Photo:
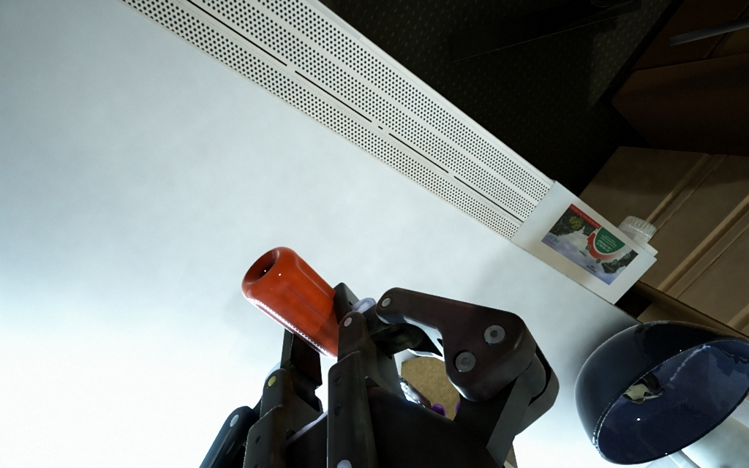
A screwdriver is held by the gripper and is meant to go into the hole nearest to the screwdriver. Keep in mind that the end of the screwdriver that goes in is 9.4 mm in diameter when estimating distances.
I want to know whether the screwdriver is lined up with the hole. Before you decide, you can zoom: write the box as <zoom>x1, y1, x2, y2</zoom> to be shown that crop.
<zoom>370, 360, 470, 460</zoom>
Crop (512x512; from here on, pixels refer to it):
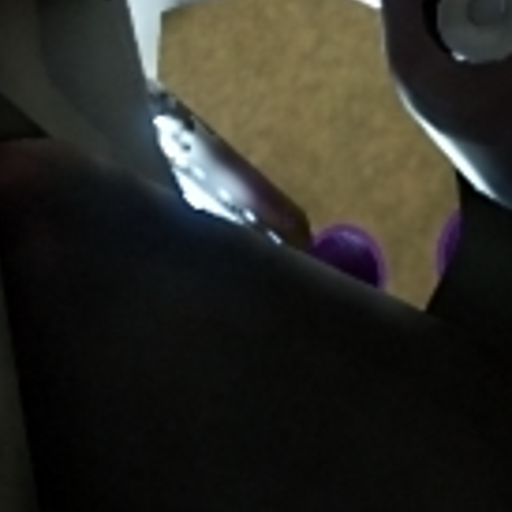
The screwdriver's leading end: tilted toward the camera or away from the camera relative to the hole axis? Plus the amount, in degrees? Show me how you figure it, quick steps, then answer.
Leading end at (313, 260)
30 mm back along its center line: (229, 188)
If it were straight, that would be at (206, 174)
The difference has a component of 25.9 px toward the camera
At about 5.42 px/mm, that's 25.9 / 5.42 = 4.8 mm
Its tail end leans asin(4.8 / 30) = 9° that way, so its leading end points away from the camera
Answer: away, 9°
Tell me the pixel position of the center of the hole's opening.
(338, 283)
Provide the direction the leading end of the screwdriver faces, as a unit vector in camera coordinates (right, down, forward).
[0.52, 0.68, 0.51]
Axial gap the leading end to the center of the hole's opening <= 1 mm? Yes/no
no
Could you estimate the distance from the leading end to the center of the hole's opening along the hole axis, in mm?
6.5 mm
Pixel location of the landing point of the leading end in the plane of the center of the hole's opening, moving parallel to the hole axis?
(335, 278)
